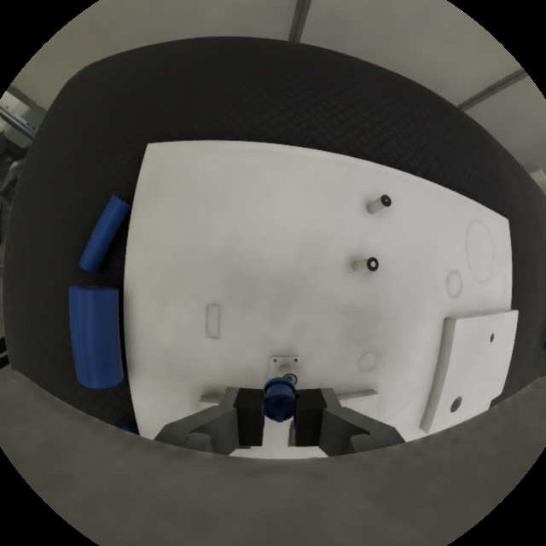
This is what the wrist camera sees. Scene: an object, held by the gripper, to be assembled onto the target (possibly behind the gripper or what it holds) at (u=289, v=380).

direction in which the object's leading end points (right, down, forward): [0.03, 0.02, 1.00]
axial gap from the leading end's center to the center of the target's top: 17 mm
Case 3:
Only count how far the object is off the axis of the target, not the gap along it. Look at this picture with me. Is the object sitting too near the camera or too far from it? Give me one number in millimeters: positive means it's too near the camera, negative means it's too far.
+6 mm
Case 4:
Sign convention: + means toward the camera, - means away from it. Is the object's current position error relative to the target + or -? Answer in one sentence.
The error is +.
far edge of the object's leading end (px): [284, 403]
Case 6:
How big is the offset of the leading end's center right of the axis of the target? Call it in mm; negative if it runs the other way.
-6
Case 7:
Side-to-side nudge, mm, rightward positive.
6 mm
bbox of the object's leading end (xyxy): [263, 376, 295, 403]
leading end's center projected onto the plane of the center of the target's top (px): [274, 375]
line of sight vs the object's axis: 29.3 deg
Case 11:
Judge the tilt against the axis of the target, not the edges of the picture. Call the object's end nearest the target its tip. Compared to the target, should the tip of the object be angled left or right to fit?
Left.
